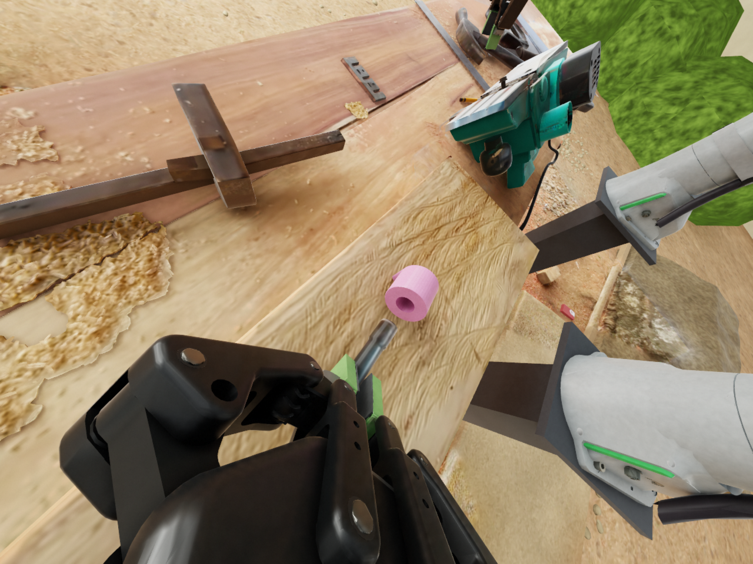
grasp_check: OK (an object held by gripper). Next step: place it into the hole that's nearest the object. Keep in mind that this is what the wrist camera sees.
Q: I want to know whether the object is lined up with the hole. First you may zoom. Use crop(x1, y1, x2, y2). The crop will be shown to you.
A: crop(340, 270, 470, 400)
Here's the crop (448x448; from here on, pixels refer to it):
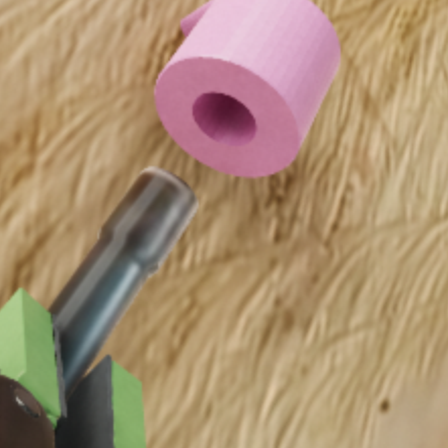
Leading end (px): [170, 188]
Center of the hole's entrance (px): [223, 119]
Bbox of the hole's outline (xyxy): [192, 92, 256, 146]
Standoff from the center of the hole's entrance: 17.7 mm
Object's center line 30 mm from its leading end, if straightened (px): [102, 298]
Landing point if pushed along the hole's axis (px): [203, 135]
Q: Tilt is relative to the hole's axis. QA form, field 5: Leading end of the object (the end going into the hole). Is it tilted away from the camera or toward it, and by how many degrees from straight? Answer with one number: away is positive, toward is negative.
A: -10°
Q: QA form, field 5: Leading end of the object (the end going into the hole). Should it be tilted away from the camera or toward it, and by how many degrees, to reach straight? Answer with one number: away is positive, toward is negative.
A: 10°
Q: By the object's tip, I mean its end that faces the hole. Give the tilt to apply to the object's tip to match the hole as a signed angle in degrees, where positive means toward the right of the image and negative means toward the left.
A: -2°
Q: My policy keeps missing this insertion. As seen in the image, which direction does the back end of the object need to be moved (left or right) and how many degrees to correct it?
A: Right, 2 degrees
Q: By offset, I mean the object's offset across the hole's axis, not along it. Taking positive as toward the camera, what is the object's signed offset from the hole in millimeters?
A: -8.4 mm
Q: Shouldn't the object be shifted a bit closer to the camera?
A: Yes
